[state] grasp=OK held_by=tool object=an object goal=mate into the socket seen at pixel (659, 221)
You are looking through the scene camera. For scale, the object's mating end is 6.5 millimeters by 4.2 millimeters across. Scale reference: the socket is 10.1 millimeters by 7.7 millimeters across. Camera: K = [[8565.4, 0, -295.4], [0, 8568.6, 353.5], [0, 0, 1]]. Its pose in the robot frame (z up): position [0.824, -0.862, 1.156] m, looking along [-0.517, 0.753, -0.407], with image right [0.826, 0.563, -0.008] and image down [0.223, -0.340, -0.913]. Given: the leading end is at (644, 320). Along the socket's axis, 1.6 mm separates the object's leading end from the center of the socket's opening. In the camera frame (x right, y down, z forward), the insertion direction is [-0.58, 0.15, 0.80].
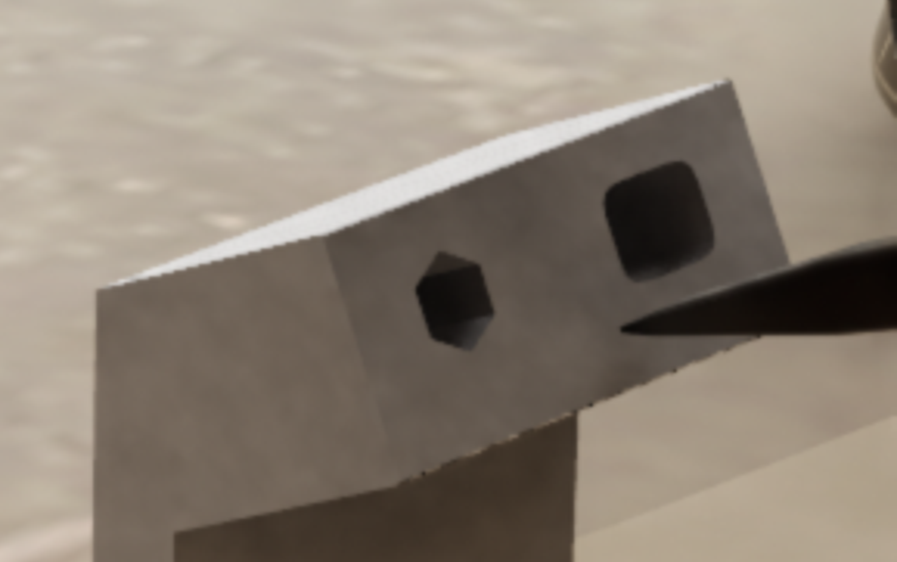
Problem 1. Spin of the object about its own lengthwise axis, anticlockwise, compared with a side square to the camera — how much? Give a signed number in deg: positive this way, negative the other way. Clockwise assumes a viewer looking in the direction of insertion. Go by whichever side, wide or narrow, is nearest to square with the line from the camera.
11

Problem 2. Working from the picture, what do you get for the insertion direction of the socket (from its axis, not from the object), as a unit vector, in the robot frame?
[-0.86, 0.22, -0.46]

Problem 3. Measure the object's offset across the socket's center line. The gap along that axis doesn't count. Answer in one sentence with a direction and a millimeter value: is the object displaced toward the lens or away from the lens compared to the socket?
It is displaced 5.2 mm toward the lens.

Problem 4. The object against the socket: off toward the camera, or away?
toward the camera

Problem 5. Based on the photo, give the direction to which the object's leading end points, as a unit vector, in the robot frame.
[-0.88, 0.24, -0.41]

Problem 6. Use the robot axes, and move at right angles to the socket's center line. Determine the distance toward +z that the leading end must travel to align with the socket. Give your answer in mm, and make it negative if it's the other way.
5.6

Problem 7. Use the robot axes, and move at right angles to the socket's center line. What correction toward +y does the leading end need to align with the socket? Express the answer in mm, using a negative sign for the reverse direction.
6.5

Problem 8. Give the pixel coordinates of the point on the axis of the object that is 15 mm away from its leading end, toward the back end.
(784, 299)

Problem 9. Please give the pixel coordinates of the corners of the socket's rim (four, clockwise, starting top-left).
(597, 189), (689, 154), (721, 252), (628, 289)

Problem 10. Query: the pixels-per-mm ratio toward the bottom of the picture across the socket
13.5

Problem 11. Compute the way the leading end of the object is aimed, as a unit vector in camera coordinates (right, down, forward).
[-0.59, 0.10, 0.80]

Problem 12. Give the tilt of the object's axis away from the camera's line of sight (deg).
43

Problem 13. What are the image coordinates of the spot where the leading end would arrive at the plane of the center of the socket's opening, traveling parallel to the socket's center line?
(630, 323)
